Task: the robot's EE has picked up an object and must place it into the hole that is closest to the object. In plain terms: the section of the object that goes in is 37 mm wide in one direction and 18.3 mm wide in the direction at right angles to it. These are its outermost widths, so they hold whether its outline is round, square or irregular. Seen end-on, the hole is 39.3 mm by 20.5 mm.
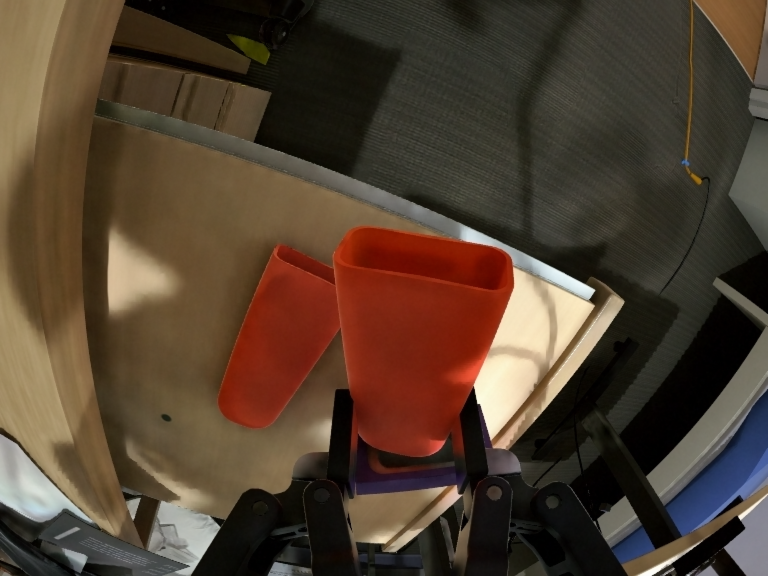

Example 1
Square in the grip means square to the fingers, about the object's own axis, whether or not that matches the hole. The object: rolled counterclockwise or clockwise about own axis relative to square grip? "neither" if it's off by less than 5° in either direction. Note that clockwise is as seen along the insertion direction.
clockwise
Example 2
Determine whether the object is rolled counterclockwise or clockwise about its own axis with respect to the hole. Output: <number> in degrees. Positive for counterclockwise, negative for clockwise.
-19
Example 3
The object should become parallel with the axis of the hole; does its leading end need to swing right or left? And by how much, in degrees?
left, 1°
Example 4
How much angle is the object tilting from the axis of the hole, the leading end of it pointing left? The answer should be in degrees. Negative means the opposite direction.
-1
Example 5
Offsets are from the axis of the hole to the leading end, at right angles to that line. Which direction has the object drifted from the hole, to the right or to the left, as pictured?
It has drifted to the left.
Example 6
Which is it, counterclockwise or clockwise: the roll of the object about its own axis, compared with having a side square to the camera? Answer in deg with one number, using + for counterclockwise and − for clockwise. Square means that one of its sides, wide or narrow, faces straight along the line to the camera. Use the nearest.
-5
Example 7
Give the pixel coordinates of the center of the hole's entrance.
(419, 445)
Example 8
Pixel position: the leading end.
(399, 440)
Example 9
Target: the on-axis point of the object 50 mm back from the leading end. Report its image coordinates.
(408, 379)
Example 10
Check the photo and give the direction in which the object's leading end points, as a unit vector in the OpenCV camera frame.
[-0.03, 0.76, 0.65]
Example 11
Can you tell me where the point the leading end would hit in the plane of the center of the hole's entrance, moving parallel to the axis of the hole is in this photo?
(399, 442)
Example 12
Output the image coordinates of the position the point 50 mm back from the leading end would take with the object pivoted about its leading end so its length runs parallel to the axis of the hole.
(410, 380)
